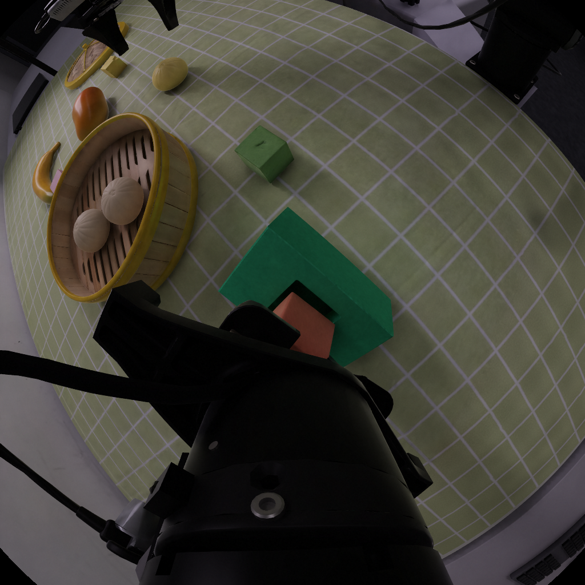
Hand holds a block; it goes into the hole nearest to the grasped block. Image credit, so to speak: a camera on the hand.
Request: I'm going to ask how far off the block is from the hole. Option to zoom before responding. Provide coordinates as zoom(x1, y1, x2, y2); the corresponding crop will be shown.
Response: zoom(230, 240, 370, 380)
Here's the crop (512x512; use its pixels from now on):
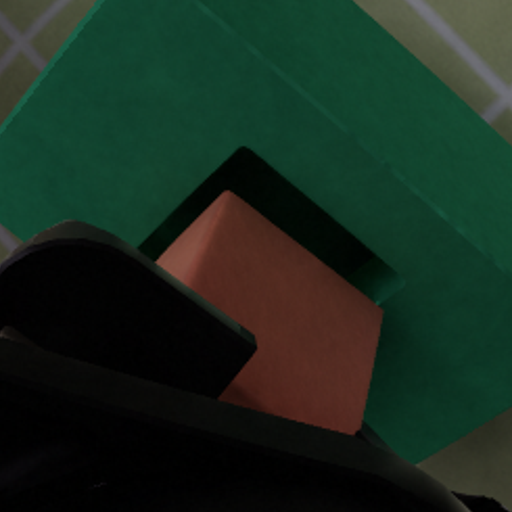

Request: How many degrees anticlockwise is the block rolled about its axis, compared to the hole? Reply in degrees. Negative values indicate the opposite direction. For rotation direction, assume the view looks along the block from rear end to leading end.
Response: 2

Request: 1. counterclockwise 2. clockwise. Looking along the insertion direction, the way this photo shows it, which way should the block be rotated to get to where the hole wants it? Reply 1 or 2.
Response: 2

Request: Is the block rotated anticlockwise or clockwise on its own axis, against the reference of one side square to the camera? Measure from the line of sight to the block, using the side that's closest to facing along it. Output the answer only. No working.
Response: clockwise

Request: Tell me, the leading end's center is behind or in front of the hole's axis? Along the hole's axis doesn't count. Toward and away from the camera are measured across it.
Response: behind
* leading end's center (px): (246, 307)
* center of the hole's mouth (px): (257, 275)
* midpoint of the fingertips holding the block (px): (197, 382)
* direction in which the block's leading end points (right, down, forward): [0.25, -0.53, 0.81]
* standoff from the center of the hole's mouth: 1.1 mm
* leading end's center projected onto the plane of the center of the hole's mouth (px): (247, 303)
